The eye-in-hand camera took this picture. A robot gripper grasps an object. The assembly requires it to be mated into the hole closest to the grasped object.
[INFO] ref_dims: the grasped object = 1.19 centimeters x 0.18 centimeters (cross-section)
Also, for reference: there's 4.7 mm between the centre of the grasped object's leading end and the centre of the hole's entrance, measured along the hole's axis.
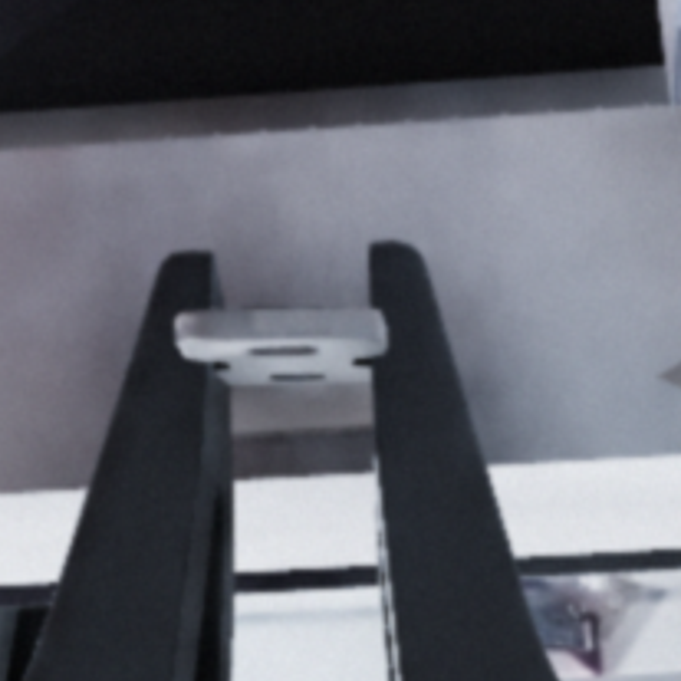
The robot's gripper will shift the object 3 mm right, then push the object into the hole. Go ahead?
No. That move goes the wrong way. Swing the object's tail end 8 degrees left and 10 degrees up in the image, pivoting on its leading end. Shift the object 3 mm left. Then push it straight in.

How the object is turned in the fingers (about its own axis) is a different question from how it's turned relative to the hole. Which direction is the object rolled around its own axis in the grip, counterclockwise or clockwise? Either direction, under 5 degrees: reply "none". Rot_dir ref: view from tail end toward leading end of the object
none
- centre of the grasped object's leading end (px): [301, 372]
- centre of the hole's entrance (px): [269, 400]
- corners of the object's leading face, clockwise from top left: [230, 361], [371, 358], [371, 382], [230, 386]
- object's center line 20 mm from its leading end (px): [290, 350]
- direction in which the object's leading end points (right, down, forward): [-0.06, 0.11, 0.99]
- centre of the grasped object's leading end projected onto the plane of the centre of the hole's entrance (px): [311, 386]
